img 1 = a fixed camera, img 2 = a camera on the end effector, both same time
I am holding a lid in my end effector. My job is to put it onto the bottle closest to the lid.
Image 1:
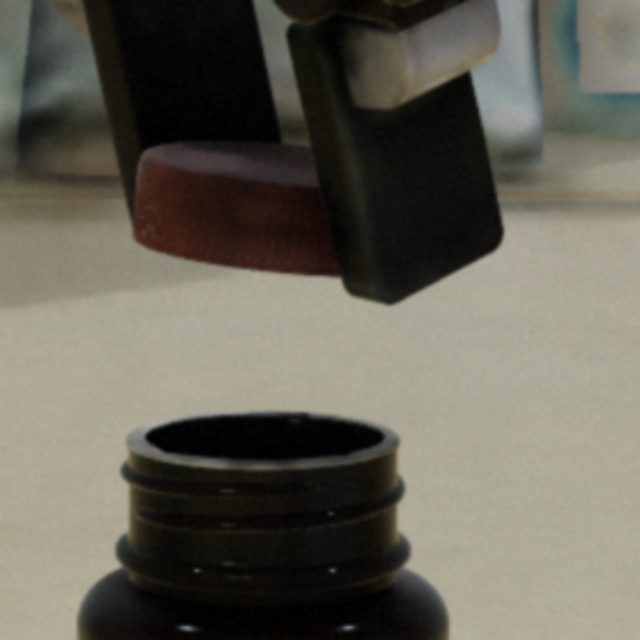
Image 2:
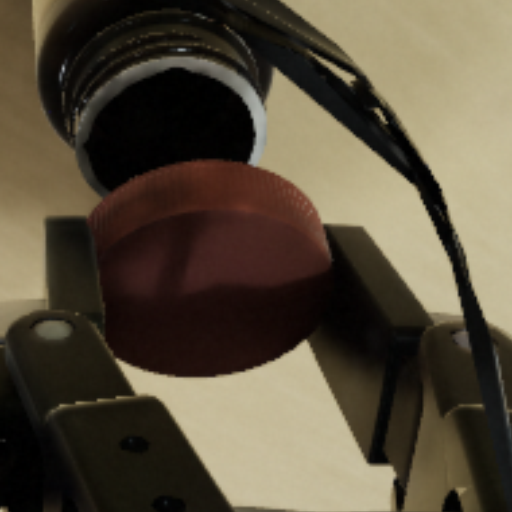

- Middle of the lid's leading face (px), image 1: (292,250)
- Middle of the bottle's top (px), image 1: (262,436)
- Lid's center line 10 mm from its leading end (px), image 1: (299,172)
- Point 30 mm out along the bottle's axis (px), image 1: (262,202)
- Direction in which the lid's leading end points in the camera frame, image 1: [-0.08, 0.98, 0.16]
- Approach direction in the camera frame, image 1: [0.00, 0.98, 0.19]
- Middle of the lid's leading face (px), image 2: (198,252)
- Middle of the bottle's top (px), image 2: (170,142)
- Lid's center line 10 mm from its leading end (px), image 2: (205,297)
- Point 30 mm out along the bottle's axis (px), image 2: (196,251)
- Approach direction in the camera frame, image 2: [-0.02, -0.61, 0.79]
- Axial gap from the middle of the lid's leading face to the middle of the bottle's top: 23.0 mm
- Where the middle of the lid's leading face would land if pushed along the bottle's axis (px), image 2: (179,171)
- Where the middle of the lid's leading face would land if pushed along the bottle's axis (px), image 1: (292,428)

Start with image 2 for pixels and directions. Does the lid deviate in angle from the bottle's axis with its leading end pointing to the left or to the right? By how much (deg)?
3 degrees right

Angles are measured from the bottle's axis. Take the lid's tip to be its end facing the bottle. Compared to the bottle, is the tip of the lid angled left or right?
Right.

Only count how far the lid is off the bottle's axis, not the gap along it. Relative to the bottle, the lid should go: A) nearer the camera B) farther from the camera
A

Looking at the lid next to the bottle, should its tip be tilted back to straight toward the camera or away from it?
Its tip should be tilted back away from the camera.

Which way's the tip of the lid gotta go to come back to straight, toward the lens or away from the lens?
Away
